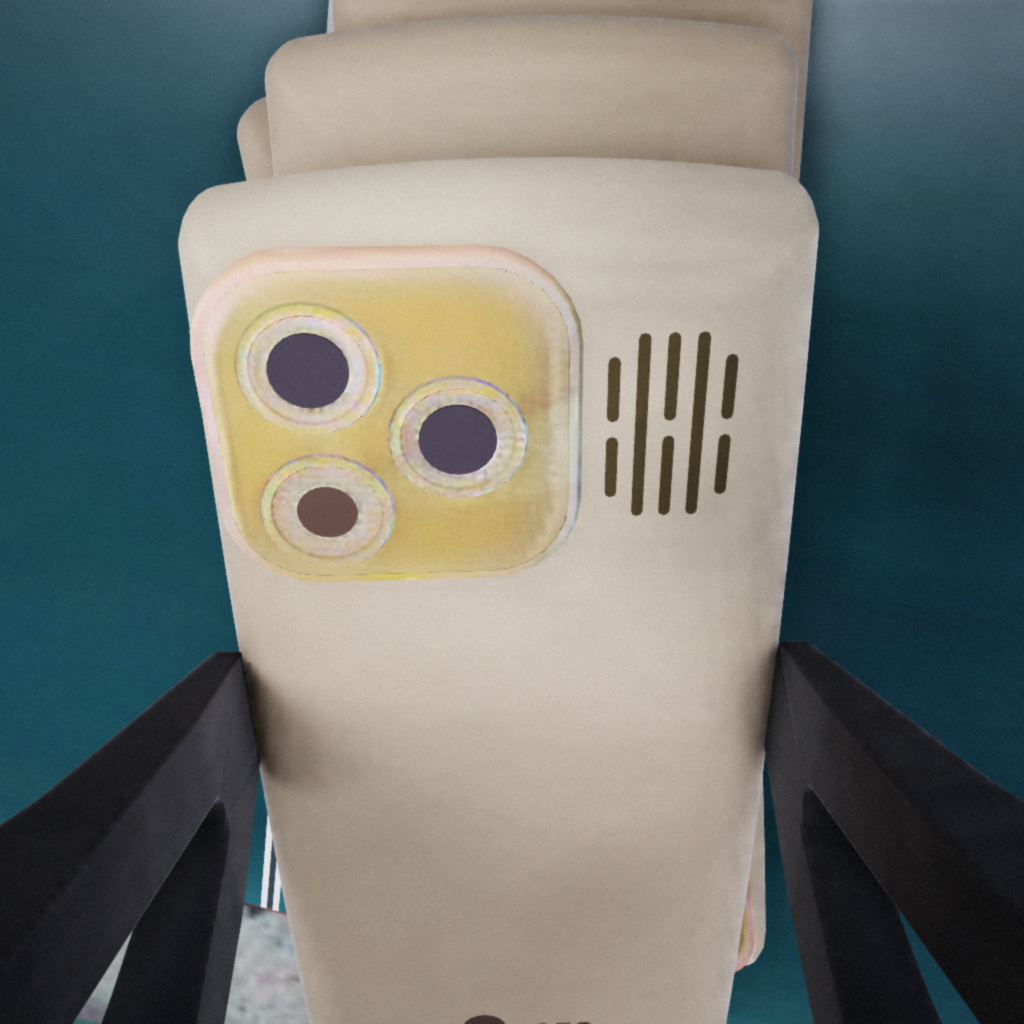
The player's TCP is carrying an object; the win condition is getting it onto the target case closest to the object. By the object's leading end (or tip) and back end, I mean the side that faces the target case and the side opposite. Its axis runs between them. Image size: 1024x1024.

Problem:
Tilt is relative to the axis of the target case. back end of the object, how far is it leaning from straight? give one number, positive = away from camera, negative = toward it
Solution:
+5°

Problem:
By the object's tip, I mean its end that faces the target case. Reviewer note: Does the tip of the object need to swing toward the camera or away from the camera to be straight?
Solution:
The tip needs to swing 5° away from the camera.

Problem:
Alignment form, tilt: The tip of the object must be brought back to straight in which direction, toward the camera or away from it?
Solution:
The tip must be brought back 5° away from the camera.

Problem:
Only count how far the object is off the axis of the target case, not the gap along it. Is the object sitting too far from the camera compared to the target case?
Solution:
Yes

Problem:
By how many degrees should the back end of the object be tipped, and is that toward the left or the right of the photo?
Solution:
11°, toward the left.

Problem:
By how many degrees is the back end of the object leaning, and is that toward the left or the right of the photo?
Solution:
11°, toward the right.

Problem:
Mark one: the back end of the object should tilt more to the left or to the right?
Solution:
left

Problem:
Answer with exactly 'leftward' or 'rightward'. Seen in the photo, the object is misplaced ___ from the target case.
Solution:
rightward

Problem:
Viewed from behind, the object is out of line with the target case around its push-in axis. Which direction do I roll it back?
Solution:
Counterclockwise

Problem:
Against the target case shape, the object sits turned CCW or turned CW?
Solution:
CW

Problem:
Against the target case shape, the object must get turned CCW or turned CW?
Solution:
CCW
